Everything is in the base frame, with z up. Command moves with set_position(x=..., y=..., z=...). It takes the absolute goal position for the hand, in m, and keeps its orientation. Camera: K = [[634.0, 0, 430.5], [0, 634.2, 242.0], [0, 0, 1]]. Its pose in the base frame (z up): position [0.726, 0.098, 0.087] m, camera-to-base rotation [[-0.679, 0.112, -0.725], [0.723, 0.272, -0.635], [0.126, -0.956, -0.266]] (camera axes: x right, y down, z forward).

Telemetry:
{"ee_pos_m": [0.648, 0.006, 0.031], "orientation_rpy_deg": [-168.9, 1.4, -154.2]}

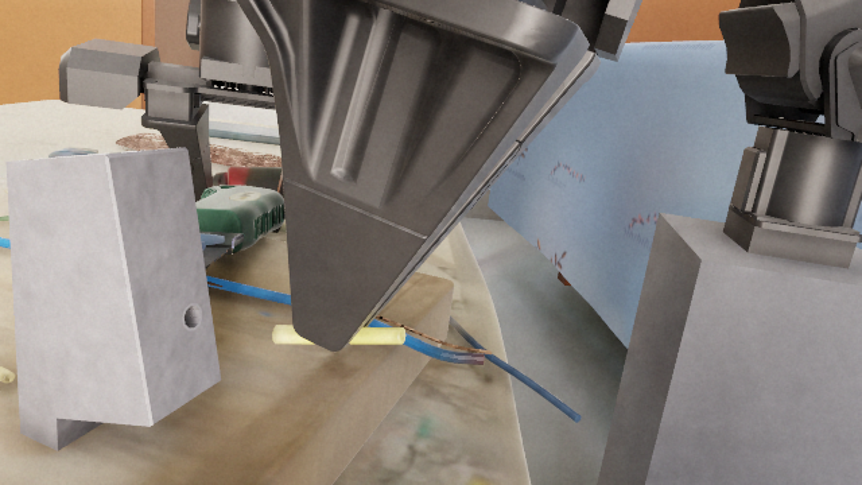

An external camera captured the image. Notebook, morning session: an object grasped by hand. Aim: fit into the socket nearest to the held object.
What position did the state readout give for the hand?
[0.648, 0.006, 0.031]
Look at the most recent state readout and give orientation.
[-168.9, 1.4, -154.2]
